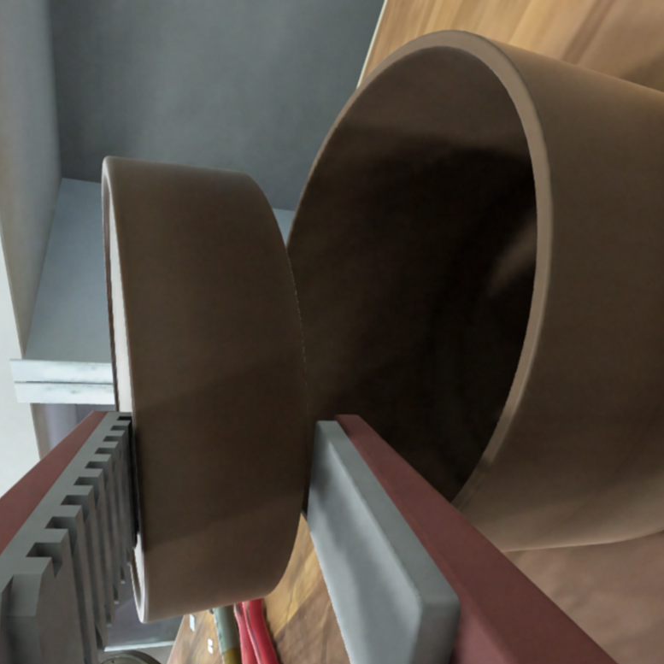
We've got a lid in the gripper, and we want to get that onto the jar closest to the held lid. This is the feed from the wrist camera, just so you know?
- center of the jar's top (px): [343, 327]
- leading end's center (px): [224, 395]
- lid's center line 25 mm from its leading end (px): [122, 401]
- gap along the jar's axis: 20.3 mm
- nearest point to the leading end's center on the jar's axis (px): [252, 319]
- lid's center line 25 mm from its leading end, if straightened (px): [121, 391]
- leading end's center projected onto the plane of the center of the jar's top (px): [300, 398]

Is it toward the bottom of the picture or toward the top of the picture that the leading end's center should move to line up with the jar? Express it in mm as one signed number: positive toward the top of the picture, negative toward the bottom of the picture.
17.0

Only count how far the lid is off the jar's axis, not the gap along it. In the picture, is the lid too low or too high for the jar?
It's too low in the picture.

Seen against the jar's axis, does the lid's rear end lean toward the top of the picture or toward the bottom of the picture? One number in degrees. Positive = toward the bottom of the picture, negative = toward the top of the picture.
5

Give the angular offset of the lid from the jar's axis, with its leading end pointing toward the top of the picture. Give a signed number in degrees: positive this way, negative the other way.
5

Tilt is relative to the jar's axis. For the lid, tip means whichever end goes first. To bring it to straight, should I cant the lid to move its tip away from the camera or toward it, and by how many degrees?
Tip toward the camera, 2°

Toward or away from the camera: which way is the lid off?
Away from the camera

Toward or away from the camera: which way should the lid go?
Toward the camera
